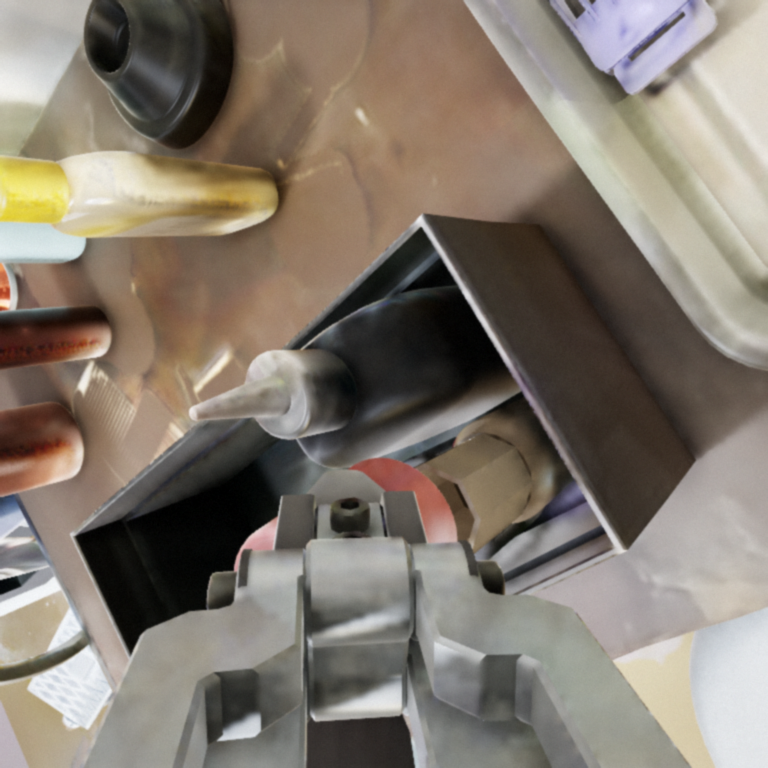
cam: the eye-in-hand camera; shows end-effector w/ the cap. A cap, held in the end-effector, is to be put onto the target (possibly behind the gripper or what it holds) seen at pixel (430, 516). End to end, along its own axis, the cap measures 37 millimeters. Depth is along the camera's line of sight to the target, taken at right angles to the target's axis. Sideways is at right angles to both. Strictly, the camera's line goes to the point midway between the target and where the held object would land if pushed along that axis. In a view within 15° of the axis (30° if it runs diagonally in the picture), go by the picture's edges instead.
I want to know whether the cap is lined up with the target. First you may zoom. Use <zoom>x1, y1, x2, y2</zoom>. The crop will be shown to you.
<zoom>320, 360, 600, 640</zoom>
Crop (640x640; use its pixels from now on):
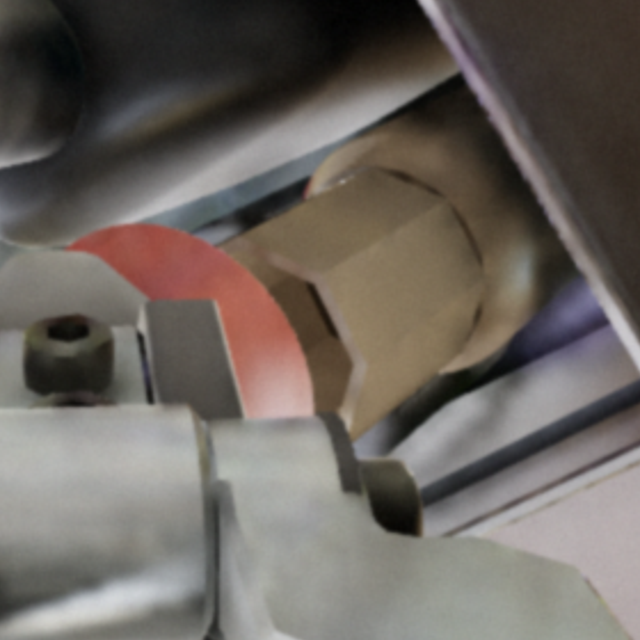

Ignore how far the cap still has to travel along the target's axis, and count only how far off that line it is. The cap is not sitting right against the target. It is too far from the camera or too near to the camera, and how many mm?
Too near to the camera, by 2 mm.

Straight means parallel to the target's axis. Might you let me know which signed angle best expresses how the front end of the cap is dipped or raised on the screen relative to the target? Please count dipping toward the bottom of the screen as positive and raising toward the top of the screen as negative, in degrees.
-5°

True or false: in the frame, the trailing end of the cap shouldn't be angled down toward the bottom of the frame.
True

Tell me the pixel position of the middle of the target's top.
[252, 357]

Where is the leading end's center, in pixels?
[168, 373]

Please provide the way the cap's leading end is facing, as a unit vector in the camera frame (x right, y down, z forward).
[0.50, -0.23, 0.84]

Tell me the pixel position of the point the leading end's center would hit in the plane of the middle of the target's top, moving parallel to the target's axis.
[251, 322]
